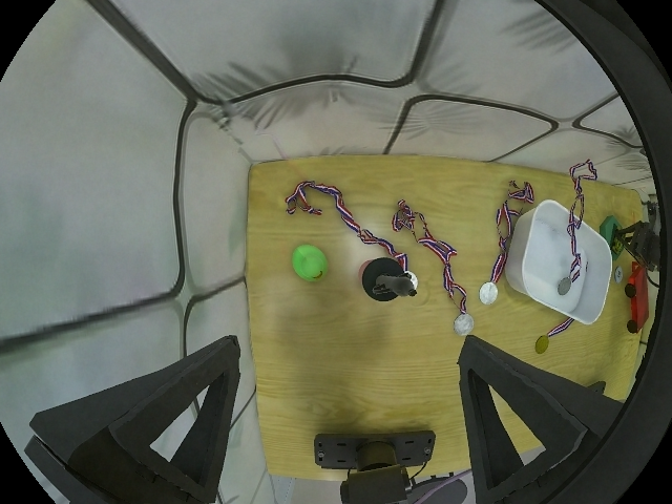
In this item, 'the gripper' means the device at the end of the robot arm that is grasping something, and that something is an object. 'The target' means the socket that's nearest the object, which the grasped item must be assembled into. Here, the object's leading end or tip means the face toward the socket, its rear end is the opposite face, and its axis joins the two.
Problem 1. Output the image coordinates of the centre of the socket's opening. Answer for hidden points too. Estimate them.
(615, 237)

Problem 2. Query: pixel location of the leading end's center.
(616, 240)

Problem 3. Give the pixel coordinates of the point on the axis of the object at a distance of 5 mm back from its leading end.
(617, 240)

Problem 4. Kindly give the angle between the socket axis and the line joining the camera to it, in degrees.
58.9°

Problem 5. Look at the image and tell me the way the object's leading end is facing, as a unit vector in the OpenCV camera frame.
[0.04, -0.11, 0.99]

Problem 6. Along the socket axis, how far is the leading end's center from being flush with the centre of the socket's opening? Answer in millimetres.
Unclear at this size: probably 0 to 29 mm. A closer look would help.

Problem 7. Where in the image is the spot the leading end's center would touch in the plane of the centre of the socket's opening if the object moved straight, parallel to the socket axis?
(614, 240)

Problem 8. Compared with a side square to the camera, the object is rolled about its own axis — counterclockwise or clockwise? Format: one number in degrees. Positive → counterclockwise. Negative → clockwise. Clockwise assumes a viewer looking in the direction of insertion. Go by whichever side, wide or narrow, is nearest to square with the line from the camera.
-22.0

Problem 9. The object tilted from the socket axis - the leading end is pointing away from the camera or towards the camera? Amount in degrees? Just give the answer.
towards, 0.1°

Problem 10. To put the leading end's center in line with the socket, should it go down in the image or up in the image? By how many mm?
Unclear from this view: somewhere between 11.0 mm up and 1.0 mm up. I'd look again from closer, or from another side.

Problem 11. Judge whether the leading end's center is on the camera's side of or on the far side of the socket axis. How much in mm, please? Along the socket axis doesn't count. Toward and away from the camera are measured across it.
Can't tell exactly from this view: somewhere between 22.0 mm to the camera's side and 1.0 mm to the far side. A closer look or another angle would help.

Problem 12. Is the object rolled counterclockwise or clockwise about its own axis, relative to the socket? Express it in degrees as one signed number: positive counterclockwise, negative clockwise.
5.5
